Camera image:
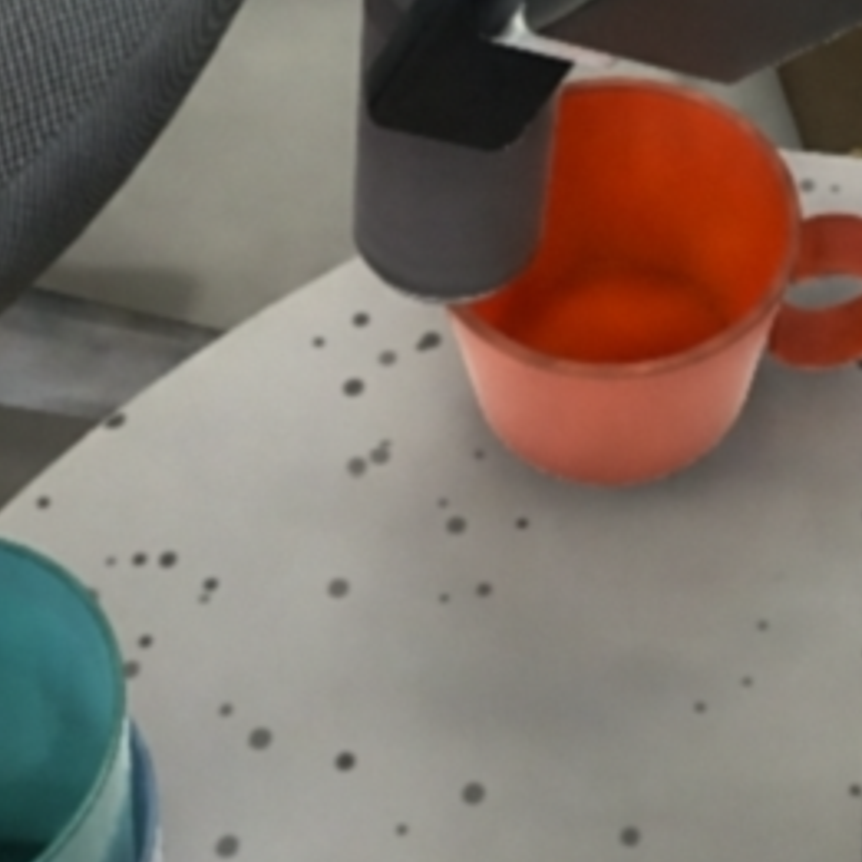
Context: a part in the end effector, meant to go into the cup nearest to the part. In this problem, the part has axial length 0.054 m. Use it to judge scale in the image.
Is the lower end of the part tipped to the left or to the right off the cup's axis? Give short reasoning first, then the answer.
Lower end at [447, 243]
20 mm back along its center line: [455, 149]
If it were straight, that would be at [441, 158]
The difference has a component of 13.3 px to the right
At about 7.11 px/mm, that's 13.3 / 7.11 = 1.9 mm
Its top leans asin(1.9 / 20) = 5° that way, so its lower end points to the left
So: left

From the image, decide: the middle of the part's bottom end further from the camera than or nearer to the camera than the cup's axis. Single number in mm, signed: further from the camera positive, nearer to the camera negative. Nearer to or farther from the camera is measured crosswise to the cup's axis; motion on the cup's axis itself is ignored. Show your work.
Lower end at [447, 243], cup at [614, 217]
Gap along the axis ≈ 7.9 mm
Pushed straight in, it lands at [449, 276]
Its miss has a component of 49.9 px nearer to the camera
Scale that way ≈ 5.27 px/mm
Offset = 49.9 / 5.27 = 9.5 mm
So: -9.5
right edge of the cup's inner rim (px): [788, 208]
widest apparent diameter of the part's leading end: 170 px
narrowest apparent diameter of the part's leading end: 126 px
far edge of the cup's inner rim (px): [607, 85]
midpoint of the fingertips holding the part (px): [426, 46]
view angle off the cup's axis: 38°
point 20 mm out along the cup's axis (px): [615, 134]
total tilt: 7°
